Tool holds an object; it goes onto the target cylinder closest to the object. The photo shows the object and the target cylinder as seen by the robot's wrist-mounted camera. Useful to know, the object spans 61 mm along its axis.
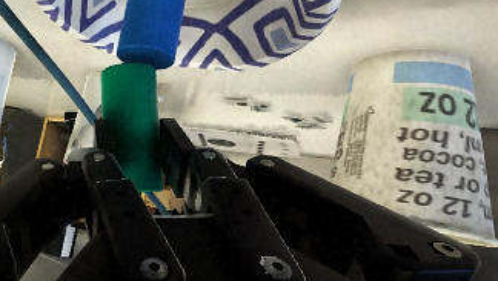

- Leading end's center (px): [127, 71]
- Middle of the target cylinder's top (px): [144, 59]
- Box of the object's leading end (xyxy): [100, 61, 155, 80]
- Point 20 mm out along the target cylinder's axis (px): [136, 97]
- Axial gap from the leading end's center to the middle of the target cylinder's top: 0.0059 m
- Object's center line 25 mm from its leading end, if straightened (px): [118, 118]
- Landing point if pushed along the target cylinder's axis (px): [130, 61]
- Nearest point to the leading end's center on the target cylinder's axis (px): [142, 70]
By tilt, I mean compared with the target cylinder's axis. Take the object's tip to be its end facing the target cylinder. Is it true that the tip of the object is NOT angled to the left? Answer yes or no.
no
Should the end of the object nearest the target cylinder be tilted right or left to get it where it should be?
right
